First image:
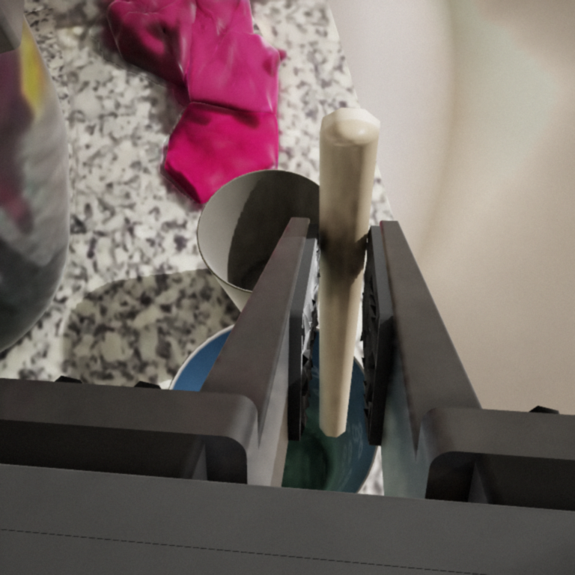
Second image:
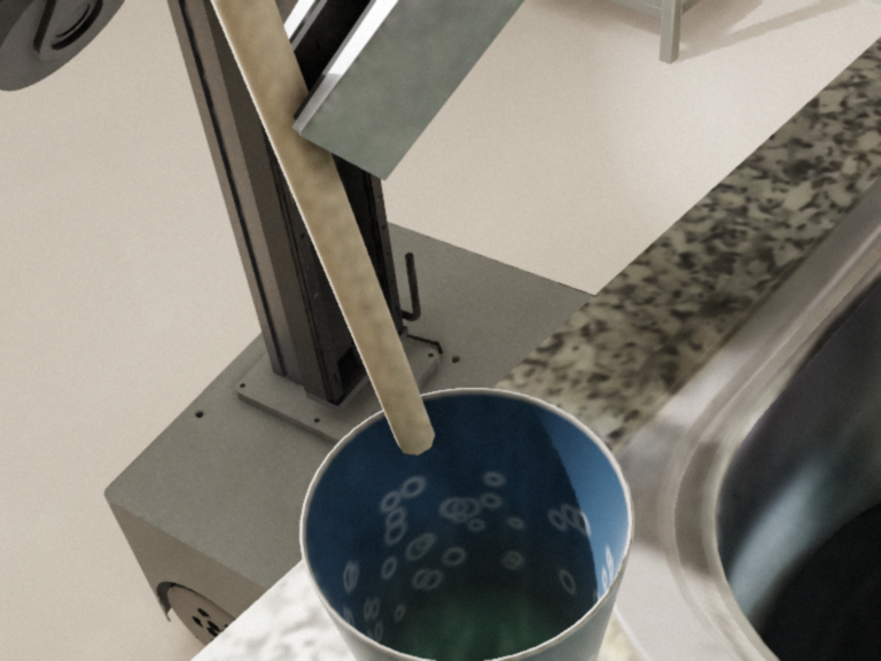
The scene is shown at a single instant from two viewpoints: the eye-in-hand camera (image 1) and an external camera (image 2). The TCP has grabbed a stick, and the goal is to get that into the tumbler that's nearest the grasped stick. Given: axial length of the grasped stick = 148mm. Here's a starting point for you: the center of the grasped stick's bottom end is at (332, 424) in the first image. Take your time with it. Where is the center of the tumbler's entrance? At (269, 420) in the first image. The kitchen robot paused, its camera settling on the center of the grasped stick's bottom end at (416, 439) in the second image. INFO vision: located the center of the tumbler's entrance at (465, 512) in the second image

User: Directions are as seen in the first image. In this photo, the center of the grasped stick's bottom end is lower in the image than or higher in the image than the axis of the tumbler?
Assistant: lower

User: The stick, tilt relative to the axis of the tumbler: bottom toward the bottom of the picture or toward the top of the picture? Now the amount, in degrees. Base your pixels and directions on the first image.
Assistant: down, 8 deg

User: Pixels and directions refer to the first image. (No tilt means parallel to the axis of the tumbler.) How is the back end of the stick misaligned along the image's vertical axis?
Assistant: Tilted up

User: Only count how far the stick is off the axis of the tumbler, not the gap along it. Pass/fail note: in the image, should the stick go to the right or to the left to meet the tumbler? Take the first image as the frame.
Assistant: To the left

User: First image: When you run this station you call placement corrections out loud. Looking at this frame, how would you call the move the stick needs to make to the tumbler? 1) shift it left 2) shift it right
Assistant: 1

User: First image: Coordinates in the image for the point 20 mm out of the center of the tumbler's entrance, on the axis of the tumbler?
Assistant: (265, 408)

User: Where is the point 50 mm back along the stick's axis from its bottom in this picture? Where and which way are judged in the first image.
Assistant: (336, 369)

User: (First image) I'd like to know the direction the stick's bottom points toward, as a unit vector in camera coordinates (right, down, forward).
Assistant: [0.05, 0.55, 0.83]

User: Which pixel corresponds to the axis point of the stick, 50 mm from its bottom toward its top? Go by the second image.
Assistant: (372, 327)

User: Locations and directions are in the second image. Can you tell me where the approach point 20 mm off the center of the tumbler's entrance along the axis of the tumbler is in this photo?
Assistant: (459, 467)

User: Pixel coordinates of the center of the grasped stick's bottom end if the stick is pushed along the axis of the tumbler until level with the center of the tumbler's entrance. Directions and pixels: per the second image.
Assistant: (417, 450)

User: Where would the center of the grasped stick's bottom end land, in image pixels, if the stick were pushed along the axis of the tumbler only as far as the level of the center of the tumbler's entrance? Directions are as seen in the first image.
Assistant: (332, 426)

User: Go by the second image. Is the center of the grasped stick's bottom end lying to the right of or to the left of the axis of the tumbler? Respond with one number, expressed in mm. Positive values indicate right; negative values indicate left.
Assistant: -10.6
